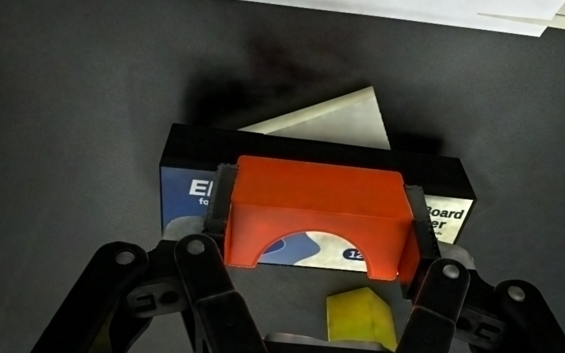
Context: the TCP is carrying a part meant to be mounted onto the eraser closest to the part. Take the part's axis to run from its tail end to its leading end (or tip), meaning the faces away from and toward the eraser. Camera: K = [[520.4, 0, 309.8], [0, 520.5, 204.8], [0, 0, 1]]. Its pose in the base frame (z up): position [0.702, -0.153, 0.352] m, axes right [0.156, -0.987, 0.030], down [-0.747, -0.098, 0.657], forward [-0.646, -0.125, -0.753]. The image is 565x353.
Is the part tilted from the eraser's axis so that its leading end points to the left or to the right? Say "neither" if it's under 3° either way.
neither
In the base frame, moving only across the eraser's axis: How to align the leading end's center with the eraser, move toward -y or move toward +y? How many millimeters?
-y, 4.1 mm
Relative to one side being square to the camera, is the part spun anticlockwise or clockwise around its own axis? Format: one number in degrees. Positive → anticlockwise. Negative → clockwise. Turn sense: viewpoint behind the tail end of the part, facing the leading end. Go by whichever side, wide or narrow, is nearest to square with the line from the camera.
-9
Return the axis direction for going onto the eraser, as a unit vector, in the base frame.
[0.00, 0.00, -1.00]
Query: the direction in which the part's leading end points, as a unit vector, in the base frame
[-0.09, -0.04, -0.99]
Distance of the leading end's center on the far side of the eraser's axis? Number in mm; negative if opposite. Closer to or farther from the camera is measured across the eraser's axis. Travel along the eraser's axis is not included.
-23.6
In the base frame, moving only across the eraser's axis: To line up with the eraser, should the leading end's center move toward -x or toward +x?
-x
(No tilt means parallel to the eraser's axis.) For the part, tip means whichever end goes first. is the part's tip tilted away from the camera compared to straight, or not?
yes
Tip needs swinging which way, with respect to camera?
Toward the camera.
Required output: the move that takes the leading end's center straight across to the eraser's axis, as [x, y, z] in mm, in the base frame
[-23.3, -4.1, 0.0]
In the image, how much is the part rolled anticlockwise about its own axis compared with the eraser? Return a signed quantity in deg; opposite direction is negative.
1
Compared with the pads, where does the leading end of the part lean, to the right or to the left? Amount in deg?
0°
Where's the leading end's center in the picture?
(316, 194)
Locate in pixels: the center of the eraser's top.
(316, 229)
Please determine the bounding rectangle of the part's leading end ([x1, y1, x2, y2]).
[235, 152, 402, 231]
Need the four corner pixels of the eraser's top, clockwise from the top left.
(159, 164), (481, 198), (441, 281), (162, 257)
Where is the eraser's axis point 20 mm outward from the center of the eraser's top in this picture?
(318, 264)
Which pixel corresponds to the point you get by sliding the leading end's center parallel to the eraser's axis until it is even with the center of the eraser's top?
(315, 185)
